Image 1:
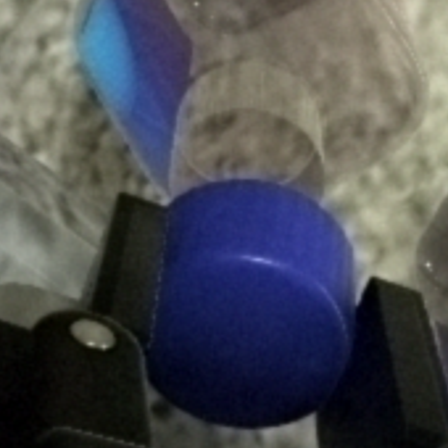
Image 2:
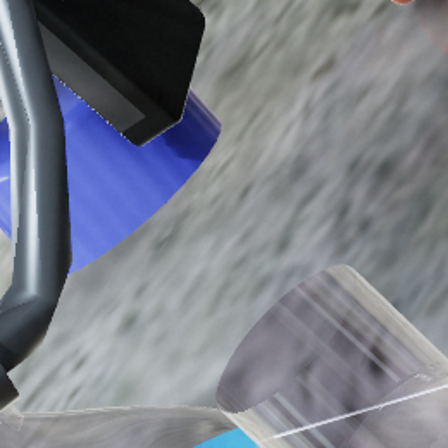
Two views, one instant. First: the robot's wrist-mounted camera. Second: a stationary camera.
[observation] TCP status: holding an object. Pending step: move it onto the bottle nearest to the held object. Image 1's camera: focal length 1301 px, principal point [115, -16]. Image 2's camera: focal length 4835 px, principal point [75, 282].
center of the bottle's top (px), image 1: [245, 180]
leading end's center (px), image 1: [247, 270]
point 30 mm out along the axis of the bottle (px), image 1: [242, 275]
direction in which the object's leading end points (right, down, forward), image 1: [0.16, -0.41, 0.90]
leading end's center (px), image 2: [131, 198]
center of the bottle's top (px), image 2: [286, 338]
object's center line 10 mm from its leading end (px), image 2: [81, 142]
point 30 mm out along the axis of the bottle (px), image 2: [129, 189]
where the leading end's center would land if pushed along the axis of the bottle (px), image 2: [283, 342]
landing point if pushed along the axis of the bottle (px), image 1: [249, 178]
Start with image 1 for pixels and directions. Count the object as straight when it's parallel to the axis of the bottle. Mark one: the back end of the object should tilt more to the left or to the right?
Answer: right
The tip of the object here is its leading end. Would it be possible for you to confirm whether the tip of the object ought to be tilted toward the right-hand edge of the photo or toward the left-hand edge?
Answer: It ought to be tilted toward the left-hand edge.
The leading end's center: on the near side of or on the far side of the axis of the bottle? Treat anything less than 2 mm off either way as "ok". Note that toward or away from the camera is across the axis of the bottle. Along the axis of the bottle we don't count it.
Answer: ok
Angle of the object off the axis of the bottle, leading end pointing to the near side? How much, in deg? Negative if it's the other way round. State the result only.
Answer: 7
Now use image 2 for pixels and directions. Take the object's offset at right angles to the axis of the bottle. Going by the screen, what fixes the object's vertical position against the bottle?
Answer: Bring it higher
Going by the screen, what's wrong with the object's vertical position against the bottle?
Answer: It's low
